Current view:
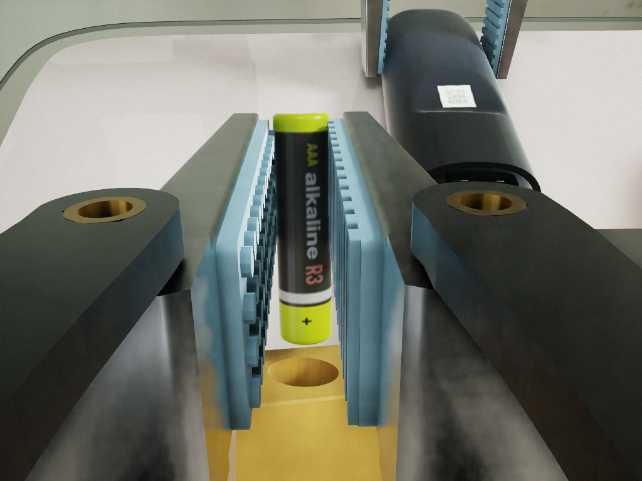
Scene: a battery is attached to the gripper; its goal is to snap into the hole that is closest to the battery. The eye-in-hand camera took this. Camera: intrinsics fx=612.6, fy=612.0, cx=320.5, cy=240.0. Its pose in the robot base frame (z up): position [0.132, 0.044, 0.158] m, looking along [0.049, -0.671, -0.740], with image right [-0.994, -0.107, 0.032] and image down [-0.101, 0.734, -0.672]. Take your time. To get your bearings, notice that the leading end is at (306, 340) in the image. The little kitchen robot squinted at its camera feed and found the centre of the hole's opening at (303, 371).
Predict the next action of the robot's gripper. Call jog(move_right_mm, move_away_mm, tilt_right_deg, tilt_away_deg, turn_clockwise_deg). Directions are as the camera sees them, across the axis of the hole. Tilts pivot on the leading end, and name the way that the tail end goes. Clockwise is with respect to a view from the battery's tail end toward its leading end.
jog(-0.3, -7.6, 3, 2, 0)
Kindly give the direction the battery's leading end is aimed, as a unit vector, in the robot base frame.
[-0.10, 0.55, -0.83]
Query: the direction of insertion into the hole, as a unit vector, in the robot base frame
[-0.05, 0.59, -0.81]
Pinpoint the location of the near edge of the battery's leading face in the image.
(305, 351)
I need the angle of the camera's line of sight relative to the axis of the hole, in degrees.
66
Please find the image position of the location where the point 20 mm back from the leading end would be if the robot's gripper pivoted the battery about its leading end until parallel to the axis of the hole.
(309, 242)
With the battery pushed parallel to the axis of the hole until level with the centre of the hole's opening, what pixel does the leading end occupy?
(305, 355)
